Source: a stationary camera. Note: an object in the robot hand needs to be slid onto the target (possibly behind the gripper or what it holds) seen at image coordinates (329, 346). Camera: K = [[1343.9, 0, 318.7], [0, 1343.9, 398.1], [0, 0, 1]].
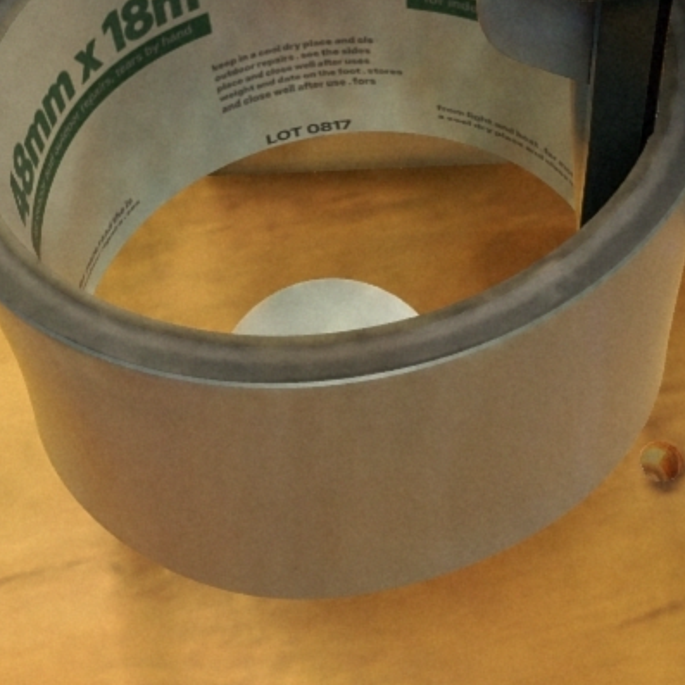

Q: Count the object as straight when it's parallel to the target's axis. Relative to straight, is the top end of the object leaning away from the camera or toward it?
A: It leans 11 degrees away from the camera.
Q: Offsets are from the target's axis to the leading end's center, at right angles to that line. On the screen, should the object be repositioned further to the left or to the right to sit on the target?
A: It should be repositioned further to the left.
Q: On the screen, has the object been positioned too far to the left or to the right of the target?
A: It has been positioned too far to the right.
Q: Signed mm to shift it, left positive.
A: 2.0 mm
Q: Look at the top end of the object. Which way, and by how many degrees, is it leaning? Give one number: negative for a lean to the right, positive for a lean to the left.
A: +3°
